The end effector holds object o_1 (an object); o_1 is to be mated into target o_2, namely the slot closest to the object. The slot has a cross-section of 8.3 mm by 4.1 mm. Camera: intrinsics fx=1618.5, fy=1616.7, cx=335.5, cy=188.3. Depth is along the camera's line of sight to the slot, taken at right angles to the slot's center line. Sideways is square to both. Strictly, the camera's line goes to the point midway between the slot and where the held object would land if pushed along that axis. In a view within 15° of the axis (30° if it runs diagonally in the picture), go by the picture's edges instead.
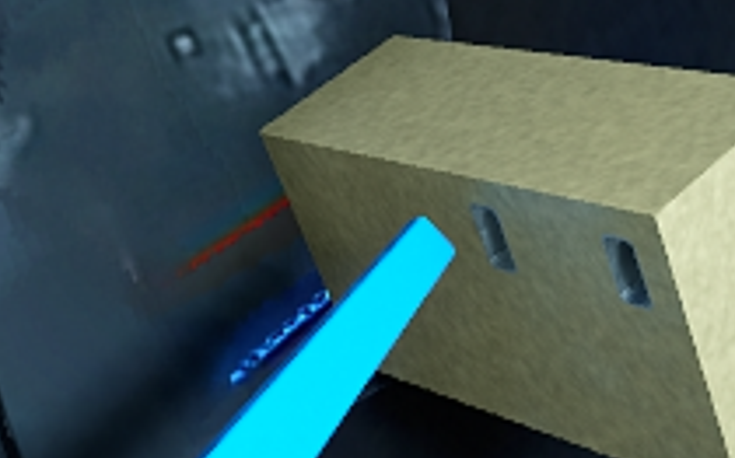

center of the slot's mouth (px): [493, 238]
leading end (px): [435, 233]
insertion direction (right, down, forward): [0.71, -0.53, 0.47]
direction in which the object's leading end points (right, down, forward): [0.47, -0.53, 0.70]
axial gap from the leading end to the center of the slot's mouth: 6 mm
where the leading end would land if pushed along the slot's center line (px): [473, 202]
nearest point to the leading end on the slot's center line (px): [455, 270]
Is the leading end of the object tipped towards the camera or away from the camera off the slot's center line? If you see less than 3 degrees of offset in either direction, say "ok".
away
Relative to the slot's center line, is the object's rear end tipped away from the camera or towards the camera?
towards
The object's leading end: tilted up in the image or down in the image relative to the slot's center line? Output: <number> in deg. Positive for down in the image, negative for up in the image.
-9.5
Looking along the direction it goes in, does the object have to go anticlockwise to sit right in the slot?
No
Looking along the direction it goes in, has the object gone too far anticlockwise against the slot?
Yes
